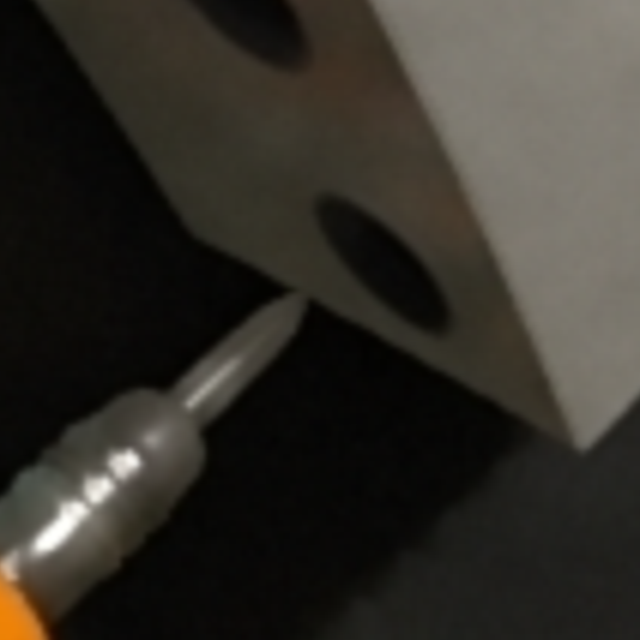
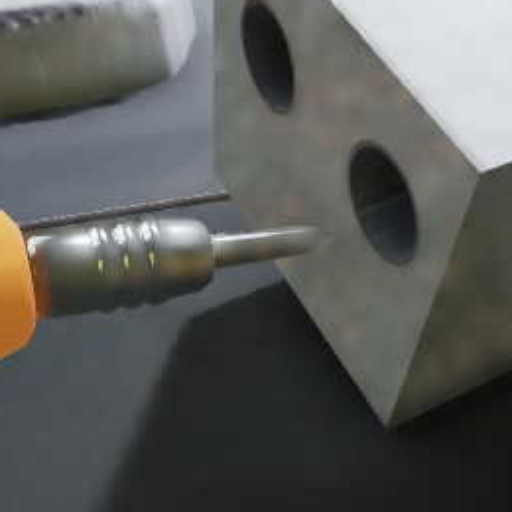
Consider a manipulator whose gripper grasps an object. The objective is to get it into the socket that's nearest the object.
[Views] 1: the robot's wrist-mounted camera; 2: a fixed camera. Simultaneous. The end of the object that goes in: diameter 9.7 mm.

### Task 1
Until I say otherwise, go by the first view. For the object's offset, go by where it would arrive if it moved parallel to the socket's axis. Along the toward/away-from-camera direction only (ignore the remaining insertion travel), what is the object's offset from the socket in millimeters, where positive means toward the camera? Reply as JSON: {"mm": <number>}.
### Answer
{"mm": -2}
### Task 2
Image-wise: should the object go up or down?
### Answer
Down
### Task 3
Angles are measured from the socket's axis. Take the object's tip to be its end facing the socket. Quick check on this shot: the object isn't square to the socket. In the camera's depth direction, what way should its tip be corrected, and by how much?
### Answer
Toward the camera, 12.4°
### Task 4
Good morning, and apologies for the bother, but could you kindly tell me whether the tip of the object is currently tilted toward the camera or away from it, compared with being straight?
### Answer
Away
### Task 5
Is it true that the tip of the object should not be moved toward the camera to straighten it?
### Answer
No
